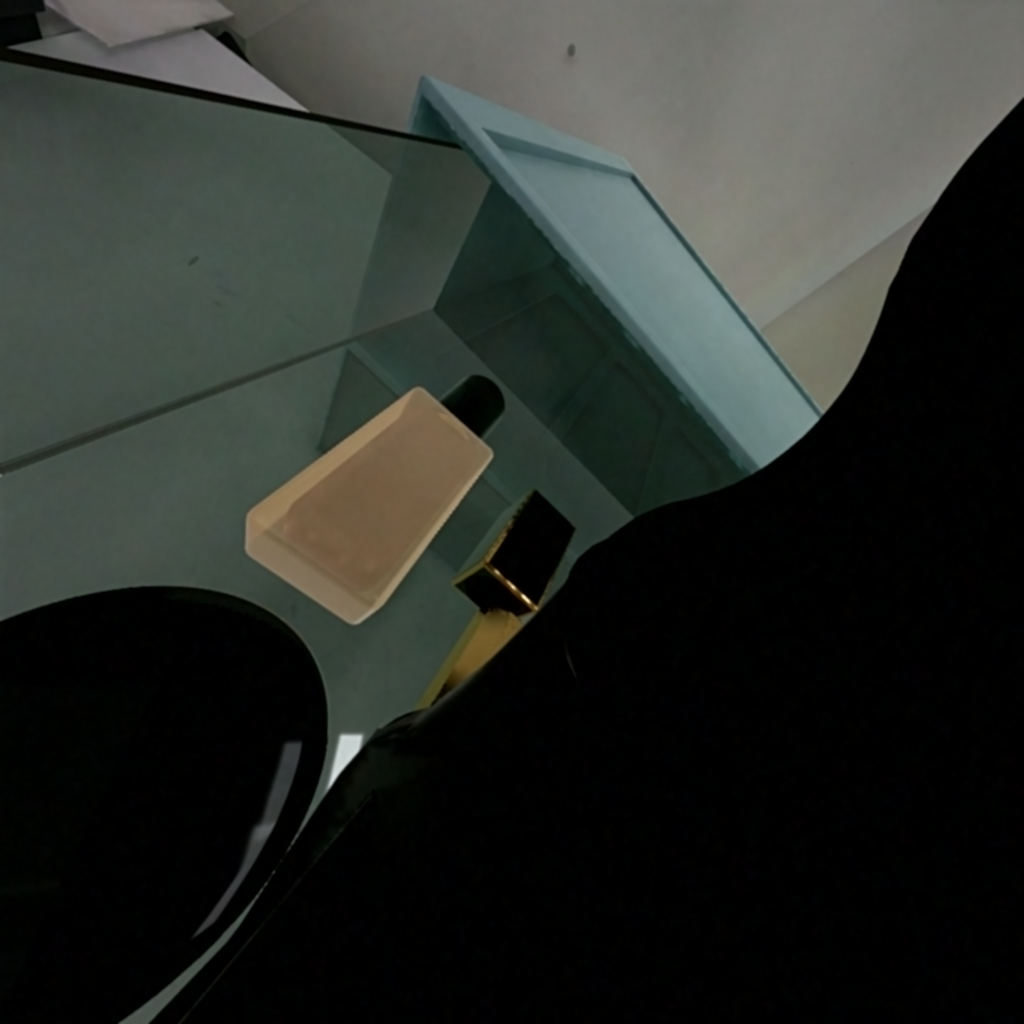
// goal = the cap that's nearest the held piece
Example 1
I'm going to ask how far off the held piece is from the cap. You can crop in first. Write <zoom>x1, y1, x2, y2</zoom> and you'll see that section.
<zoom>420, 530, 590, 700</zoom>
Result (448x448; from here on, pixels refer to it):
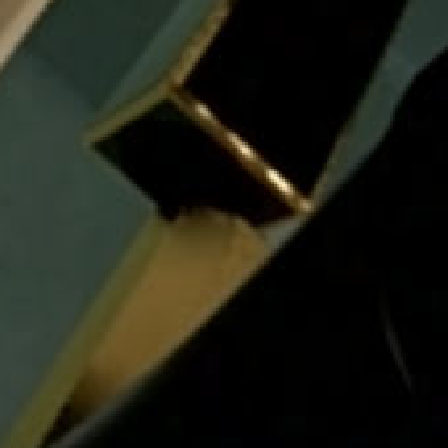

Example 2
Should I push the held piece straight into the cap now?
Not yet. Move the held piece 0.7 cm left and 0.3 cm to the near side. Then slide it straight in.
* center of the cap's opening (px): (188, 177)
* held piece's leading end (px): (218, 251)
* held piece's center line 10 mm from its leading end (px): (176, 326)
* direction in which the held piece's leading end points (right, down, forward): [0.43, -0.57, 0.70]
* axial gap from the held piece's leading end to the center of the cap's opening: 0.4 cm
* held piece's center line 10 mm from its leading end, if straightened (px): (176, 328)
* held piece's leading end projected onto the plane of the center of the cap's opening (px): (234, 221)
